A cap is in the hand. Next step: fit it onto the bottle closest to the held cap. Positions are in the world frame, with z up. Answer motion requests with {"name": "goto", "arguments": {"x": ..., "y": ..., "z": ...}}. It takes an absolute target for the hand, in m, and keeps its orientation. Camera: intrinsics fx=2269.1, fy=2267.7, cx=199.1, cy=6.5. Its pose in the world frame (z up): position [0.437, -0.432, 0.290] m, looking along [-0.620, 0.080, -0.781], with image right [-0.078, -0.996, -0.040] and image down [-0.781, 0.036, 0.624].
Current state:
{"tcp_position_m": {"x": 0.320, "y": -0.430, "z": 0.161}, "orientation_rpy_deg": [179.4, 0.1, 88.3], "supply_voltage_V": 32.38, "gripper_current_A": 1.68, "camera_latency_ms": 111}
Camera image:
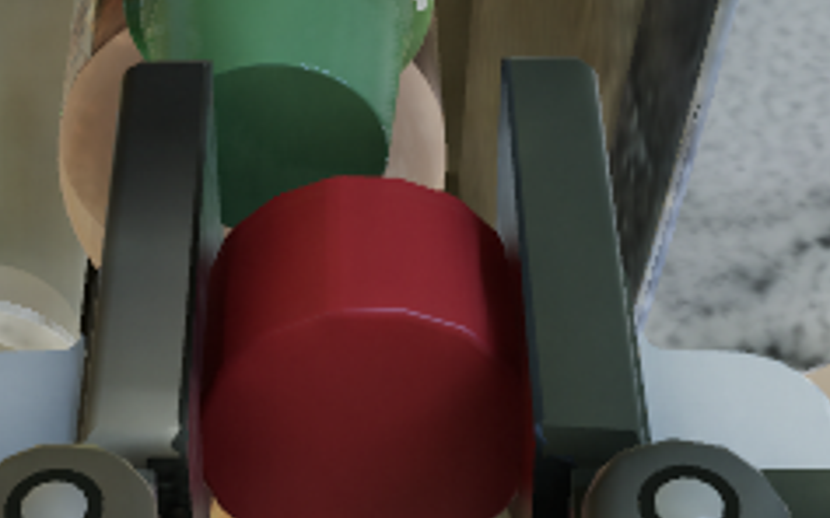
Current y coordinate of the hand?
-0.430 m
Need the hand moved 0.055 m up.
{"name": "goto", "arguments": {"x": 0.320, "y": -0.430, "z": 0.216}}
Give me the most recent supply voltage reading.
32.38 V
